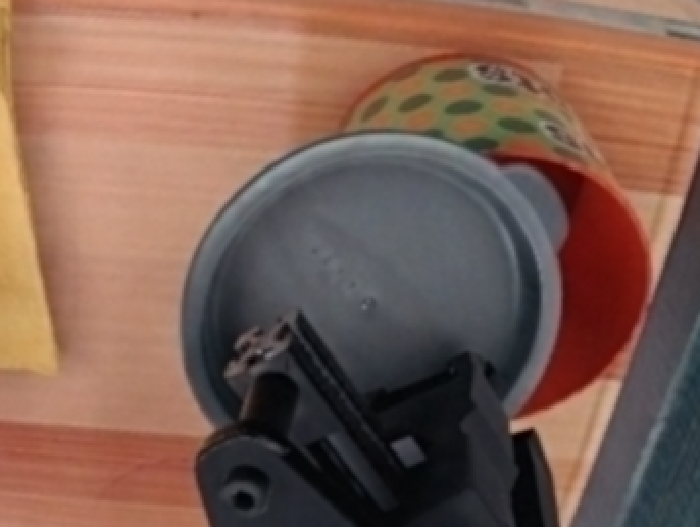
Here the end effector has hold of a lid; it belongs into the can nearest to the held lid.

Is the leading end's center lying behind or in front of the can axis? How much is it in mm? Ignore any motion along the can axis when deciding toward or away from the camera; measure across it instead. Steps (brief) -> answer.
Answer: Leading end at (369, 310), can at (495, 300)
Gap along the axis ≈ 14.6 mm
Pushed straight in, it lands at (364, 266)
Its miss has a component of 60.7 px toward the viewer
Scale that way ≈ 4.43 px/mm
Offset = 60.7 / 4.43 = 13.7 mm
Answer: in front, 13.7 mm
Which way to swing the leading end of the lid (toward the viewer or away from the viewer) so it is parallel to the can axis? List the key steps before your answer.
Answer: Leading end at (369, 310)
10 mm back along its center line: (383, 334)
If it were straight, that would be at (373, 344)
The difference has a component of 7.2 px toward the viewer
At about 4.95 px/mm, that's 7.2 / 4.95 = 1.5 mm
Its rear end leans asin(1.5 / 10) = 9° that way, so its leading end points away from the viewer
Answer: toward
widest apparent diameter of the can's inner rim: 315 px
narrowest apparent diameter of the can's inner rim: 259 px
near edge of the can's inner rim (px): (470, 158)
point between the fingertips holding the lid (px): (452, 423)
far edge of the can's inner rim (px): (513, 418)
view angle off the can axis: 35°
